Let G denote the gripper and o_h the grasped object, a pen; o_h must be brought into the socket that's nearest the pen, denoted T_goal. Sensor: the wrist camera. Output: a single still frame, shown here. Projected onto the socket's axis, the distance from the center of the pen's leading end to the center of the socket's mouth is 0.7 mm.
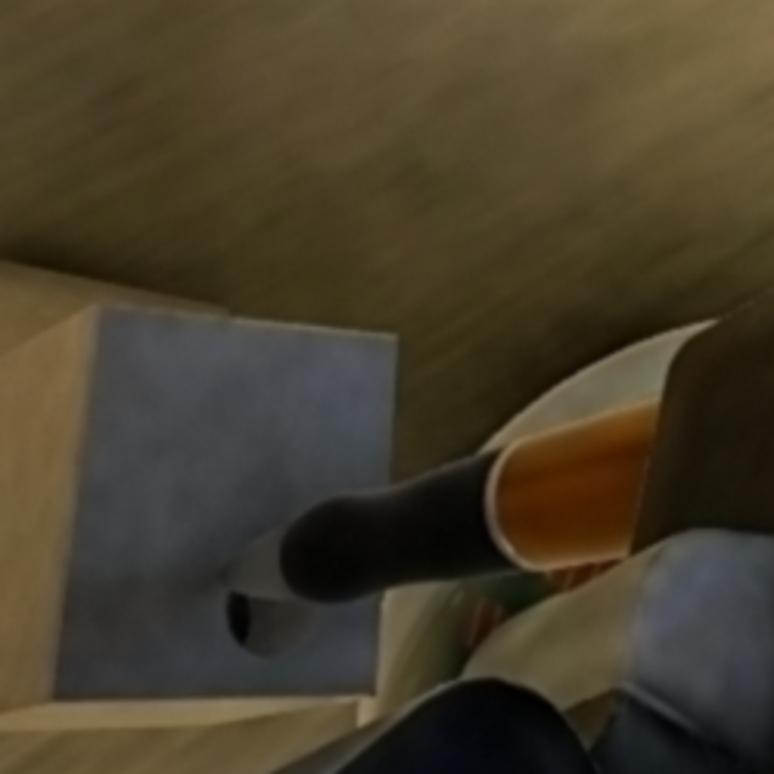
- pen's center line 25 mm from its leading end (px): (363, 544)

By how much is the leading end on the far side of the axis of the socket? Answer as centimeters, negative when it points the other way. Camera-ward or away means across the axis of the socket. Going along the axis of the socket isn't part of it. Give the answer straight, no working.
-0.48
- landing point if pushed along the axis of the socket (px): (225, 576)
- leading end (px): (228, 575)

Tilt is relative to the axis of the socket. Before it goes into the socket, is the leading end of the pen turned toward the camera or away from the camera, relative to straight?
toward

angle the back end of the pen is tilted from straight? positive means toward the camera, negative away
-4.8°

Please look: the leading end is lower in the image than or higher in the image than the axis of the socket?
higher

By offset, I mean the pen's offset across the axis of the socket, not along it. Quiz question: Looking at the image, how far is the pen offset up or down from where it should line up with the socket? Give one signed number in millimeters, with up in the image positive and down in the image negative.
+4.0 mm
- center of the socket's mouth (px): (276, 604)
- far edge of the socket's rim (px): (323, 591)
